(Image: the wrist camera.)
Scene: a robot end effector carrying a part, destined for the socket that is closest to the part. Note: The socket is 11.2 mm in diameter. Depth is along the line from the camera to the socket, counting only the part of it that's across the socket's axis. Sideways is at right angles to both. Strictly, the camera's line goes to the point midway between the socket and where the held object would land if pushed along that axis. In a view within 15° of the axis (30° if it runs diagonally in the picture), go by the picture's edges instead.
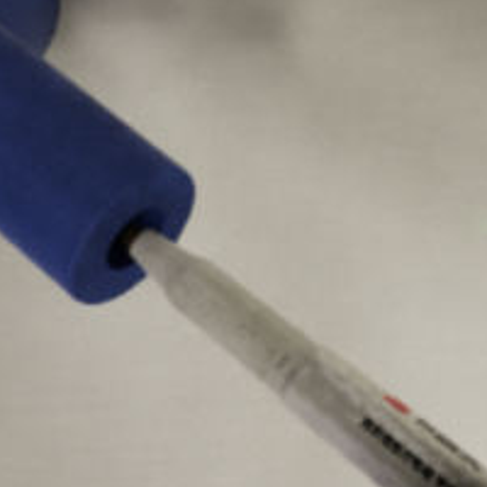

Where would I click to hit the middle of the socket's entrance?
(136, 238)

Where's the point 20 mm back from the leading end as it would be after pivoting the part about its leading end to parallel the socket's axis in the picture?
(232, 319)

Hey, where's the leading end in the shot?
(127, 231)

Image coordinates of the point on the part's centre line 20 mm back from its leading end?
(237, 319)

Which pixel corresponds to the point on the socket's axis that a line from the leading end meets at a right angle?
(141, 242)

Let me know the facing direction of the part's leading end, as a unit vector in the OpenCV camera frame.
[-0.78, -0.58, 0.22]

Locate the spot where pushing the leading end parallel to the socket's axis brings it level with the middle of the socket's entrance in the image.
(122, 227)

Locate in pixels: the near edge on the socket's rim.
(122, 227)

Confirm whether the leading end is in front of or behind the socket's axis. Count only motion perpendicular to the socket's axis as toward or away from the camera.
In front

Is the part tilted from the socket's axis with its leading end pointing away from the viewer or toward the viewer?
Toward

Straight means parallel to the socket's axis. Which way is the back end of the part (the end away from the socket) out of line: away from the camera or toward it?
Away from the camera
